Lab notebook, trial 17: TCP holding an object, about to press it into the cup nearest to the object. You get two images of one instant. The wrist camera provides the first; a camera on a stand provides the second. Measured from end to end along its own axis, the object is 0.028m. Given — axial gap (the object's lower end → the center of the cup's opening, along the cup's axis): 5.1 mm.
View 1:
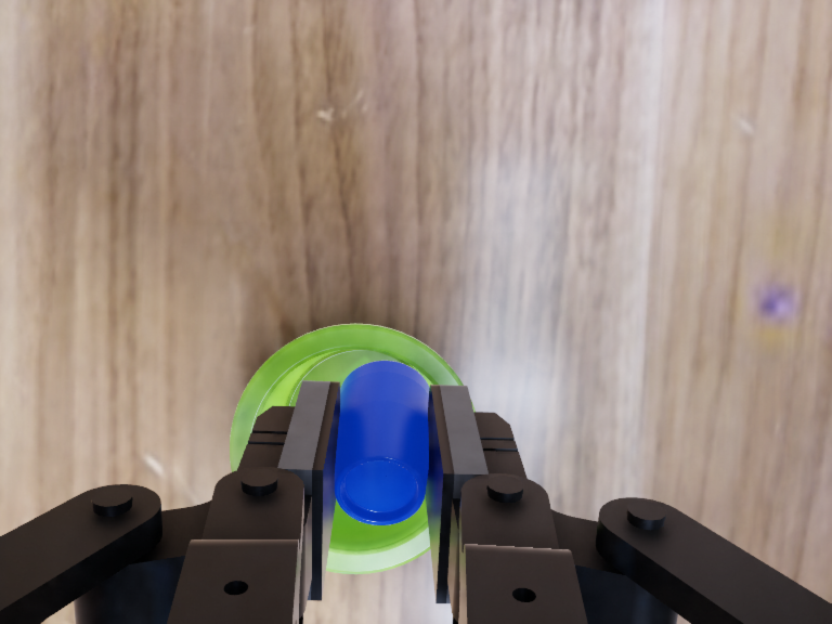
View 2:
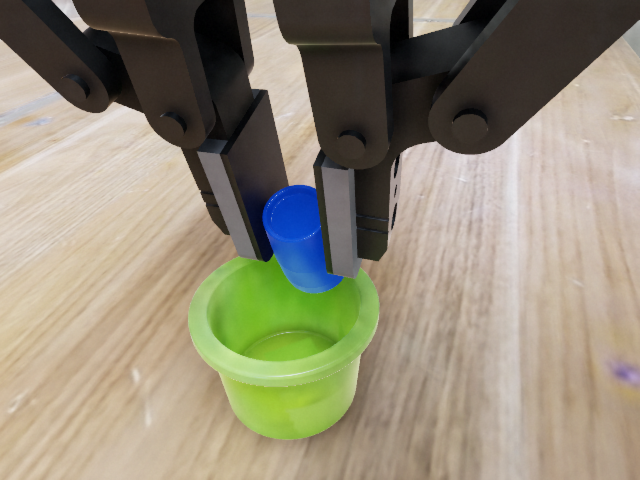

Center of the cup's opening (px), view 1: (355, 450)
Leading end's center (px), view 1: (385, 398)
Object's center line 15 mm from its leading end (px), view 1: (382, 445)
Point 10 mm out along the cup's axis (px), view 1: (353, 460)
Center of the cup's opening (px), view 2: (284, 299)
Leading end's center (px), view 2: (316, 263)
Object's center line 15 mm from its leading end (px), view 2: (305, 238)
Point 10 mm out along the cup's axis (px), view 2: (281, 271)
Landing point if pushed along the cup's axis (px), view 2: (317, 277)
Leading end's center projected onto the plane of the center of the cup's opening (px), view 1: (385, 395)
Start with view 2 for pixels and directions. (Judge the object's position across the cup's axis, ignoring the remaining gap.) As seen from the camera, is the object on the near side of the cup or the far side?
far
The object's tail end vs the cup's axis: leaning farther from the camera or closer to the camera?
Closer
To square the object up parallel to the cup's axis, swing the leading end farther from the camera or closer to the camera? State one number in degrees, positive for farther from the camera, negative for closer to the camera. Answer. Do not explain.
-25
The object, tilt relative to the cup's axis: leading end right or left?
Right
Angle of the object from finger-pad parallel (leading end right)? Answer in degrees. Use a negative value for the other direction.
1
